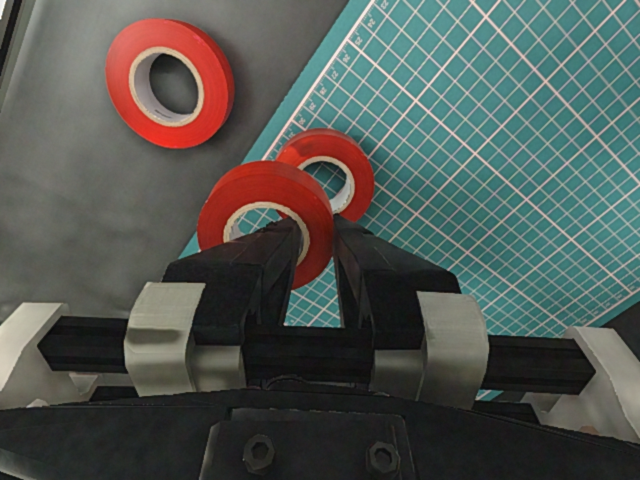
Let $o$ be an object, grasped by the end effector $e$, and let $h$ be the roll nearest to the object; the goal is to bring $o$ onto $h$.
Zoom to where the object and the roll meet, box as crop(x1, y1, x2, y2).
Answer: crop(100, 100, 400, 400)
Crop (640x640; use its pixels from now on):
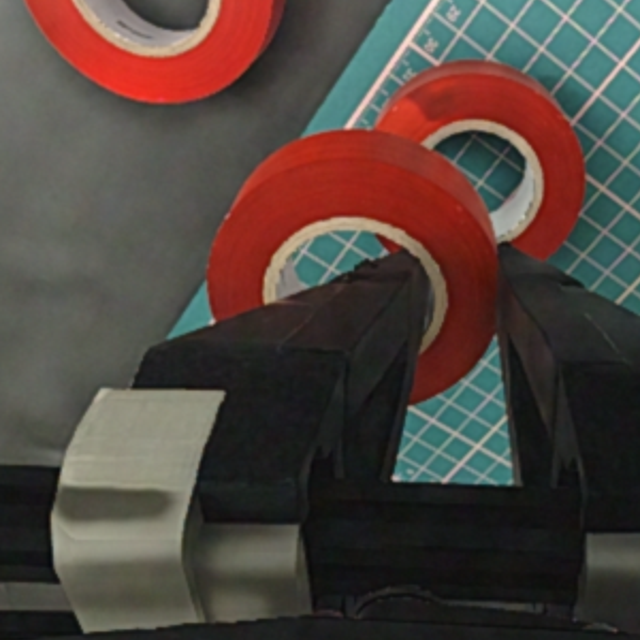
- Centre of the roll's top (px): (472, 189)
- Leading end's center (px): (364, 257)
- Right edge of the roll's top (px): (585, 198)
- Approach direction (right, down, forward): [-0.02, -0.50, 0.87]
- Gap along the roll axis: 38.5 mm
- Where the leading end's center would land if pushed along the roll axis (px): (378, 191)
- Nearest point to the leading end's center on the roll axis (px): (476, 254)
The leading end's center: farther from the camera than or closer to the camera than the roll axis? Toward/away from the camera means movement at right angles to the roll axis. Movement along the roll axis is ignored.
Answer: Farther
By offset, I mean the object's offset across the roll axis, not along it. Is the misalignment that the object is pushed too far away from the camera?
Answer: Yes
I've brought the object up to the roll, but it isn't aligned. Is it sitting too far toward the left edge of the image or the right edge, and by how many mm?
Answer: The left edge, 24.9 mm
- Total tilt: 1°
